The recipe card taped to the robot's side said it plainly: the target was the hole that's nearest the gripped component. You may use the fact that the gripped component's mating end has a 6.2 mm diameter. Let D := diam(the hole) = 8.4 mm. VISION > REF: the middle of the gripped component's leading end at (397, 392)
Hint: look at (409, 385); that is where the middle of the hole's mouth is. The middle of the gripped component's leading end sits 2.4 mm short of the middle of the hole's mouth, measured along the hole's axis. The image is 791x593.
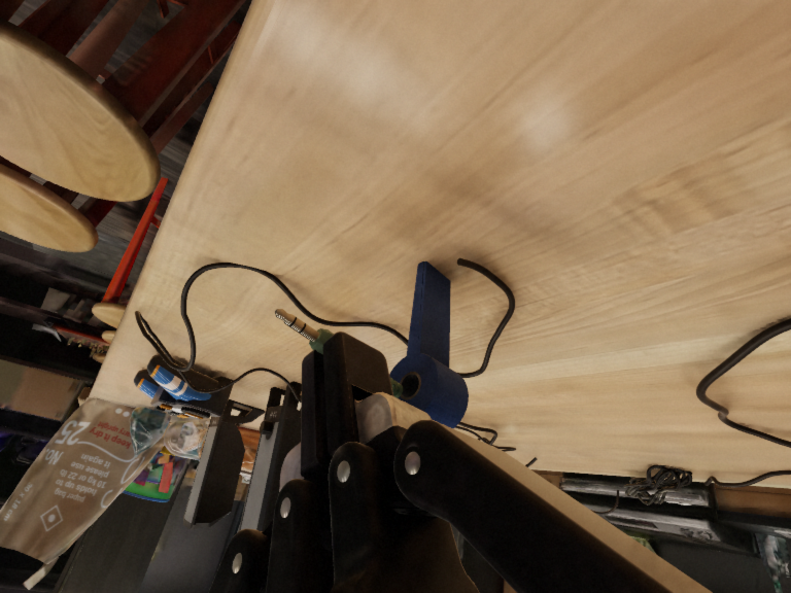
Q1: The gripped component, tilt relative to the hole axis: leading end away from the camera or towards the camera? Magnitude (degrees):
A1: towards, 8°
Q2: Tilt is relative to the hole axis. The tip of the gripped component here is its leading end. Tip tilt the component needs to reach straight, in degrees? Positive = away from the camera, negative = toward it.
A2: +8°
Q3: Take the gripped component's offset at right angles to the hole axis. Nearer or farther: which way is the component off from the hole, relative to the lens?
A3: Farther
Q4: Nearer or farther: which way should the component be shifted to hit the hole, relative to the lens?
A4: Nearer
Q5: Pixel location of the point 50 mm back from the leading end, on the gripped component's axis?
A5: (278, 312)
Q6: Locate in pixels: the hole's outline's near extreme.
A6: (417, 389)
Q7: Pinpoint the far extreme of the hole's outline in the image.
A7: (402, 382)
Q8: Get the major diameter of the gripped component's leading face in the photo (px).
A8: 17 px
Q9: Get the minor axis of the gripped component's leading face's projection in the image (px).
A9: 9 px
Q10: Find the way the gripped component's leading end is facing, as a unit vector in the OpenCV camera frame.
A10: [0.69, 0.57, 0.45]
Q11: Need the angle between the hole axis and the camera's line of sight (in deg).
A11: 46°
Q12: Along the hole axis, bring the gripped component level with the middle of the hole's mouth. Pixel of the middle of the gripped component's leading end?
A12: (401, 394)
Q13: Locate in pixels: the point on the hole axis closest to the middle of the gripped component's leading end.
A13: (405, 383)
